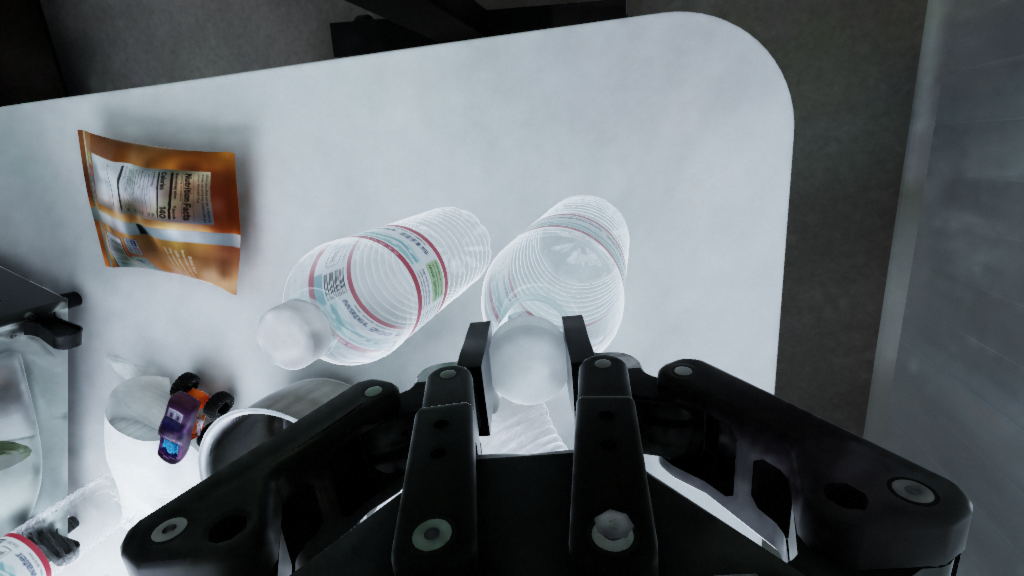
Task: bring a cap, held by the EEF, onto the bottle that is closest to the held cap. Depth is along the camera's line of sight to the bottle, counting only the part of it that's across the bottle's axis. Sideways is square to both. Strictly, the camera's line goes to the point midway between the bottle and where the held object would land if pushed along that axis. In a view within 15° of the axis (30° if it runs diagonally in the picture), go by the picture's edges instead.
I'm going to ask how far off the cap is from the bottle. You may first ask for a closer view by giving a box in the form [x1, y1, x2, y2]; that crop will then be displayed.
[440, 260, 630, 450]
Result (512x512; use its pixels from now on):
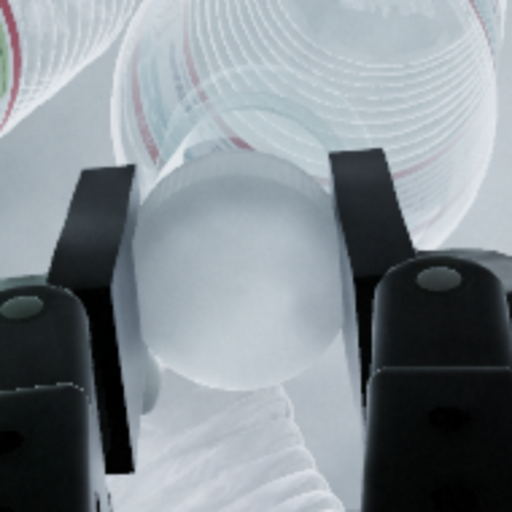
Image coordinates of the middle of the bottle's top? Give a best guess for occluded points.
(253, 192)
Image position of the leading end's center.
(238, 255)
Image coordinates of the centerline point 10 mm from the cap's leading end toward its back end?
(238, 283)
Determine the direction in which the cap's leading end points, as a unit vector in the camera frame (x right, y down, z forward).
[0.03, -0.19, 0.98]
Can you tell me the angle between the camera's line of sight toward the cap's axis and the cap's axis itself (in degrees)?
19
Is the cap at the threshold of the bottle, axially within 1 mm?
No
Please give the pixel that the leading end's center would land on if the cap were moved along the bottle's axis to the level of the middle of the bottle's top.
(262, 206)
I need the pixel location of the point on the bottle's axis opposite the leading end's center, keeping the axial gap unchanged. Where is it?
(228, 239)
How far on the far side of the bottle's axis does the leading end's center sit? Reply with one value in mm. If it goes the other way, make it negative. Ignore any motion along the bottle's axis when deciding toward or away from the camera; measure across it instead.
1
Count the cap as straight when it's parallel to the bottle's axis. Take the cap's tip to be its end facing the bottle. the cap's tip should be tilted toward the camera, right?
yes
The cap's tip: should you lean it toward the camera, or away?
toward
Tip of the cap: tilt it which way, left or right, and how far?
8° to the right
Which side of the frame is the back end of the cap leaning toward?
Right
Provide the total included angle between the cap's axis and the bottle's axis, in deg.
13
